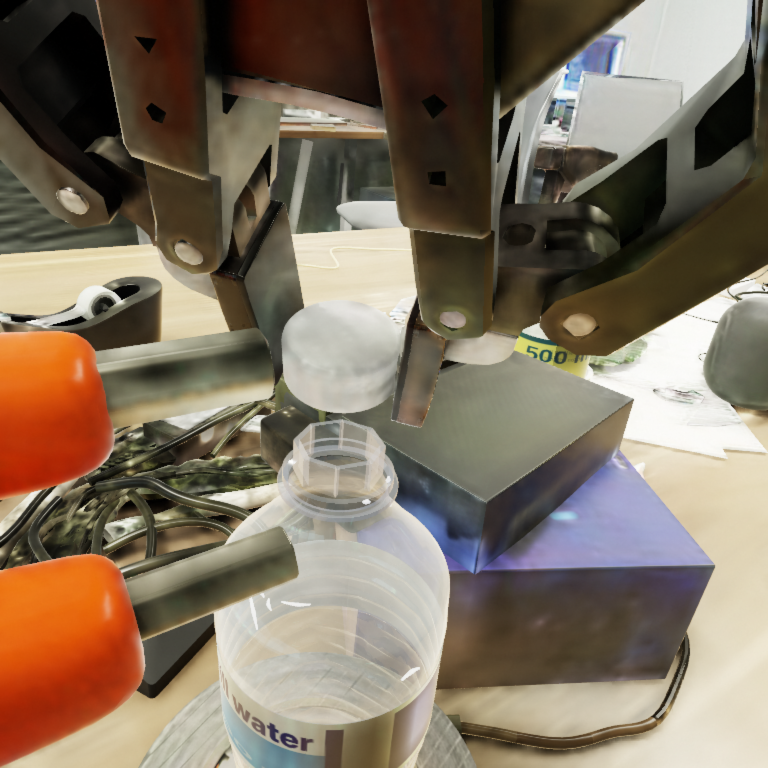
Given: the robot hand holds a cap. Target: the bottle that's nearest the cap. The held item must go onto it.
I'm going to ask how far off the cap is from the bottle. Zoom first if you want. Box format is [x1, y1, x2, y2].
[210, 260, 460, 510]
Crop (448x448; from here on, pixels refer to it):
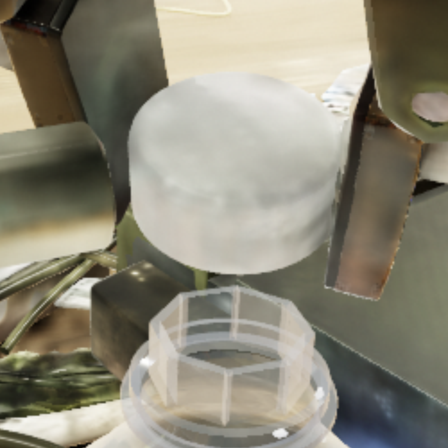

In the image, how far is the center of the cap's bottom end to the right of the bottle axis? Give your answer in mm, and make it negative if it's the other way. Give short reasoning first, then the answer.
Leading end at [235, 198], bottle at [233, 328]
Gap along the axis ≈ 17.7 mm
Pushed straight on, it lands at [228, 316]
Its miss has a component of 5.6 px left
Scale that way ≈ 7.51 px/mm
Offset = 5.6 / 7.51 = 0.7 mm
Final answer: -0.7

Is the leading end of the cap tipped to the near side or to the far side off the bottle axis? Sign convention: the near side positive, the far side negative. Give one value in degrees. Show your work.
If it were straight, the cap would be seen about 64° from end-on
It's seen about 48° from end-on
Its back end leans 64 - 48 = 16° to the near side, so its leading end points to the far side
Final answer: -16

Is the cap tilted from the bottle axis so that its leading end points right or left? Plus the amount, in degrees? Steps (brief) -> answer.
Leading end at [235, 198]
10 mm back along its center line: [240, 137]
If it were straight, that would be at [240, 125]
The difference has a component of 1.0 px right
At about 8.23 px/mm, that's 1.0 / 8.23 = 0.1 mm
Its back end leans asin(0.1 / 10) = 1° that way, so its leading end points left
Final answer: Left, 1 degree
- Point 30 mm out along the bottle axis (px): [247, 117]
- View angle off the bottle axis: 57 degrees
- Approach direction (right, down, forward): [-0.09, 0.89, 0.46]
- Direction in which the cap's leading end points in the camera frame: [-0.11, 0.72, 0.68]
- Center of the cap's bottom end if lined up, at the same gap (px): [241, 209]
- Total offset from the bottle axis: 2.9 mm
